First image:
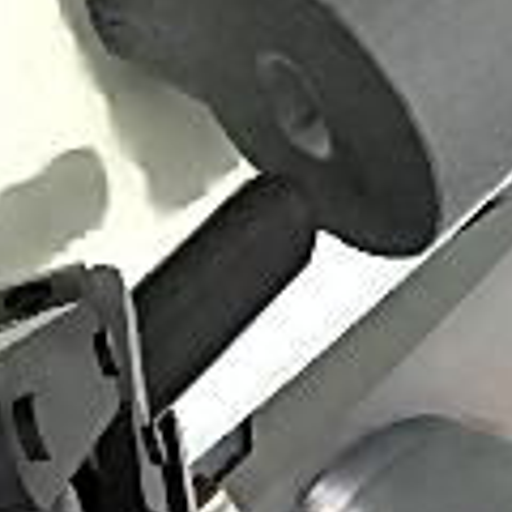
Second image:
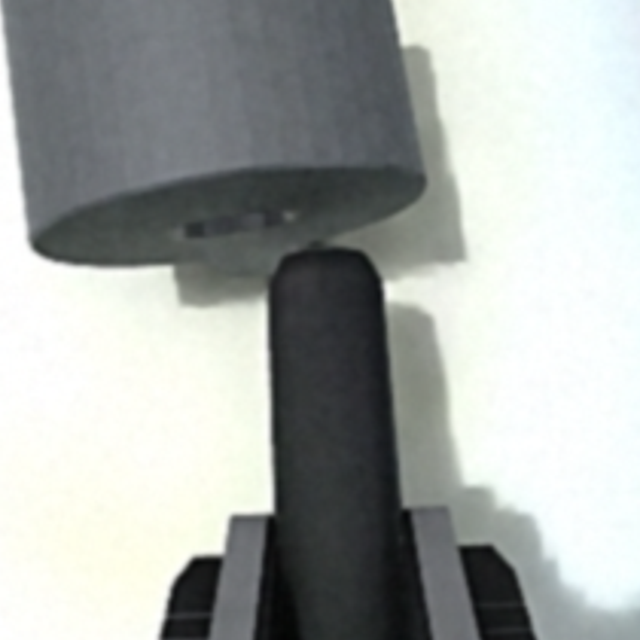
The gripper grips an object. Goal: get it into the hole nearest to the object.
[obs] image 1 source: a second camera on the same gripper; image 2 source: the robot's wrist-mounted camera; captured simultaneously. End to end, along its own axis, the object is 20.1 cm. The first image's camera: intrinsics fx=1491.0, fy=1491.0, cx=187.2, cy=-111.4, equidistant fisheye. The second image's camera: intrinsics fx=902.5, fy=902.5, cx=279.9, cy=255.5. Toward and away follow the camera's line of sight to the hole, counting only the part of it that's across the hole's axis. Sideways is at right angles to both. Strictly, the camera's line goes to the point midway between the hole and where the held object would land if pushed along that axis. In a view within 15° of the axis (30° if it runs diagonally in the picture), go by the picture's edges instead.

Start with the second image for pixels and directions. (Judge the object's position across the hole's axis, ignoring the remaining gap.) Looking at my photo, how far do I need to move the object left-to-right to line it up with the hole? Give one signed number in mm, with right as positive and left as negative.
-13 mm
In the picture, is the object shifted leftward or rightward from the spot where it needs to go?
It's shifted rightward.
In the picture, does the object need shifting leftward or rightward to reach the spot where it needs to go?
It needs shifting leftward.
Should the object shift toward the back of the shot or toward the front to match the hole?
Toward the back
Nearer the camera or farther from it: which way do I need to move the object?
Farther from it.
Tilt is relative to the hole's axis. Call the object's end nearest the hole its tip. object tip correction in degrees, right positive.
-6.4
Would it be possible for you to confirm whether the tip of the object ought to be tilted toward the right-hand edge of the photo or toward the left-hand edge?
It ought to be tilted toward the left-hand edge.
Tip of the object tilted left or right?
Right
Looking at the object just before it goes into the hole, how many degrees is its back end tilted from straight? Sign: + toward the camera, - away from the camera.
+14.7°
